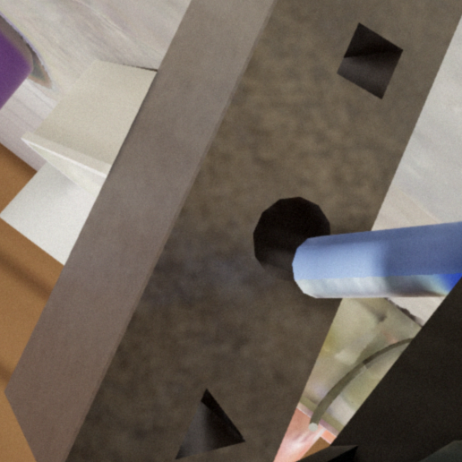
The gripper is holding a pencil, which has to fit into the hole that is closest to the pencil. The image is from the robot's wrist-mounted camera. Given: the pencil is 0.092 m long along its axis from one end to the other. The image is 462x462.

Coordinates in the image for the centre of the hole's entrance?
[293, 239]
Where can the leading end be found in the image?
[318, 266]
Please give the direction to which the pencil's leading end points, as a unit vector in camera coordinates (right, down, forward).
[-0.62, 0.11, 0.78]
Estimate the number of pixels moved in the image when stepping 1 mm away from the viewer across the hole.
6.4
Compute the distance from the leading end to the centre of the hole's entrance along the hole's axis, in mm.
9 mm
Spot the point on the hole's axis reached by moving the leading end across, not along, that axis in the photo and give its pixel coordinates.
[318, 246]
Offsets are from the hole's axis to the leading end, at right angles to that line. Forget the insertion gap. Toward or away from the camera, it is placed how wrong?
Too far away from the camera
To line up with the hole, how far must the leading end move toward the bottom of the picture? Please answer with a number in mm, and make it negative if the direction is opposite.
-3
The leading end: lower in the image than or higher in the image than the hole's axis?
lower
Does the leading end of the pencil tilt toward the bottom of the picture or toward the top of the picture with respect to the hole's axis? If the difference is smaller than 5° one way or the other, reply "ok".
down
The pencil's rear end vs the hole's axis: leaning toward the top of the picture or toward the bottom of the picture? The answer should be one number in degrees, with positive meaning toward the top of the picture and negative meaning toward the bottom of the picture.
+12
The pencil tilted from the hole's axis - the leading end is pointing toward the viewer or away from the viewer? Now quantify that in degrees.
toward, 5°
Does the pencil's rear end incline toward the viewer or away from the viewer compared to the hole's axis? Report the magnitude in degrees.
away, 5°
